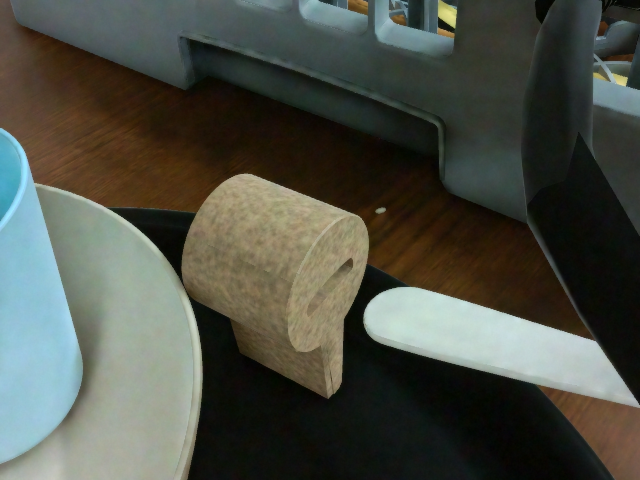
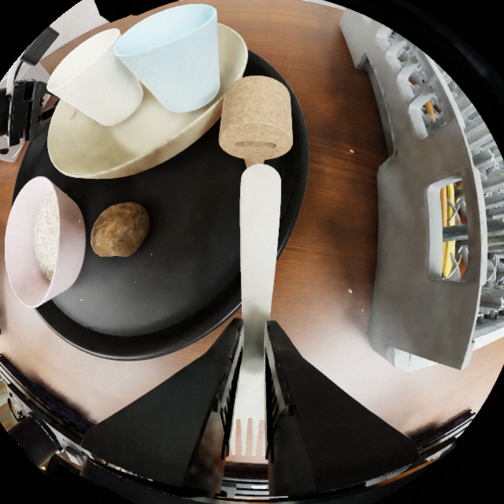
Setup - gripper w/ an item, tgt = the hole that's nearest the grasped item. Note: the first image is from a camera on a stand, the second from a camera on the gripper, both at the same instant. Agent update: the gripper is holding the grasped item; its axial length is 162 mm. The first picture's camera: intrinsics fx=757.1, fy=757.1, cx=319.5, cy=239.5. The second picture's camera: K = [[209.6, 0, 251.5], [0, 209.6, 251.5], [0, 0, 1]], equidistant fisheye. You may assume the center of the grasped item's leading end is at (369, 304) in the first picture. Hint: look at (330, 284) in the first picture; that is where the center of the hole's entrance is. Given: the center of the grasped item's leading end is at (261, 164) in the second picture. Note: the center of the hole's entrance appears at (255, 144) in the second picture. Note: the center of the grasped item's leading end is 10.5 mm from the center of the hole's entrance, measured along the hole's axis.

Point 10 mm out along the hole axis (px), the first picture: (360, 298)
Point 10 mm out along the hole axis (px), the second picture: (255, 159)
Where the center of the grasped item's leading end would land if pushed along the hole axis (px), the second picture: (262, 149)
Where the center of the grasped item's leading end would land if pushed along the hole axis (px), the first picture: (339, 290)

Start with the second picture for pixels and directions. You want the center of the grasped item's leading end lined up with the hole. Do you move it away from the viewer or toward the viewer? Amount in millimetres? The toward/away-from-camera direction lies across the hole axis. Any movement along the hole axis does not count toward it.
Toward, 6.0 mm

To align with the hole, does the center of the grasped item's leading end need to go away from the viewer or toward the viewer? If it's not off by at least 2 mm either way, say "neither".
Toward

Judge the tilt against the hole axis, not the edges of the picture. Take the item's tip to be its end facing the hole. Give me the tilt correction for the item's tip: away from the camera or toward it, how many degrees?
Toward the camera, 10°

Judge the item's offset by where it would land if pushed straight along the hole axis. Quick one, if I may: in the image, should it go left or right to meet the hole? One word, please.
left

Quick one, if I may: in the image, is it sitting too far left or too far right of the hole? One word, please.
right

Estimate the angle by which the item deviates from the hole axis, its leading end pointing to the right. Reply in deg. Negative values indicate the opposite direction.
1
